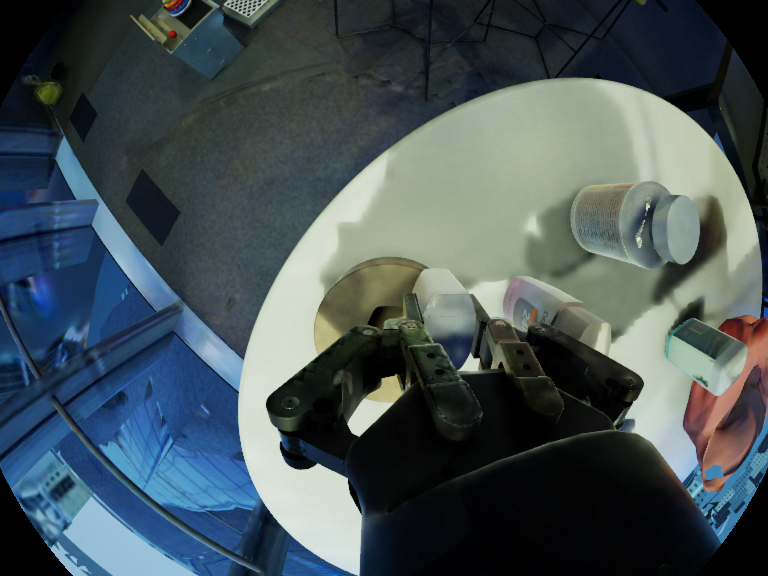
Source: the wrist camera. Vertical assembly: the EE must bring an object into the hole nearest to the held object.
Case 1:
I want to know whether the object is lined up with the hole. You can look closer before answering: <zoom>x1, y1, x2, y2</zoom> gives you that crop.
<zoom>320, 180, 560, 420</zoom>
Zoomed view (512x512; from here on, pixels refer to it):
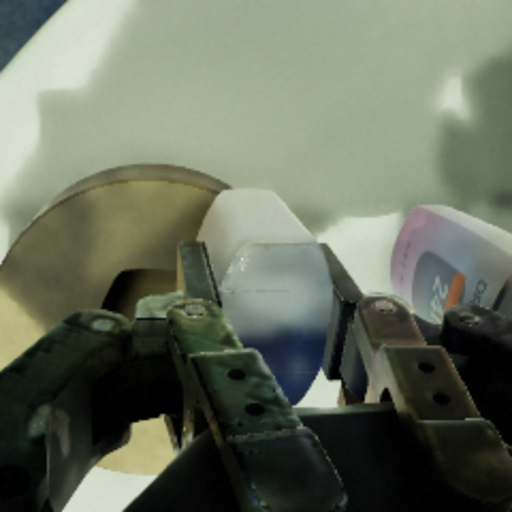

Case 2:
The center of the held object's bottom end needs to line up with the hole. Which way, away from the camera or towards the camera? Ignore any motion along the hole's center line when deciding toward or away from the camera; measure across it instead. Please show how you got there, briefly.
Leading end at (242, 262), hole at (148, 342)
Gap along the axis ≈ 5.0 mm
Pushed straight in, it lands at (240, 257)
Its miss has a component of 71.7 px towards the camera
Scale that way ≈ 3.06 px/mm
Offset = 71.7 / 3.06 = 23.4 mm
Answer: Away

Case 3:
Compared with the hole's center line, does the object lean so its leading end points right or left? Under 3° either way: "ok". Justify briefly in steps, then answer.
Leading end at (242, 262)
30 mm back along its center line: (263, 311)
If it were straight, that would be at (257, 299)
The difference has a component of 4.7 px right
At about 4.01 px/mm, that's 4.7 / 4.01 = 1.2 mm
Its tail end leans asin(1.2 / 30) = 2° that way, so its leading end points left
Answer: ok

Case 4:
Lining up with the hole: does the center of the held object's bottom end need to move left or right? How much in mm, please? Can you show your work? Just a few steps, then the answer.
Leading end at (242, 262), hole at (148, 342)
Gap along the axis ≈ 5.0 mm
Pushed straight in, it lands at (240, 257)
Its miss has a component of 102.5 px right
Scale that way ≈ 3.28 px/mm
Offset = 102.5 / 3.28 = 31.3 mm
Answer: 31.3 mm left

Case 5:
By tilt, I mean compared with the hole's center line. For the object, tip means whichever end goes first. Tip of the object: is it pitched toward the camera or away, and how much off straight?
Toward, 7°

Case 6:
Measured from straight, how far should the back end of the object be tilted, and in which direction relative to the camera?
7°, toward the camera
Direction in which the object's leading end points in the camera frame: [-0.02, -0.35, 0.94]
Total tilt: 7°
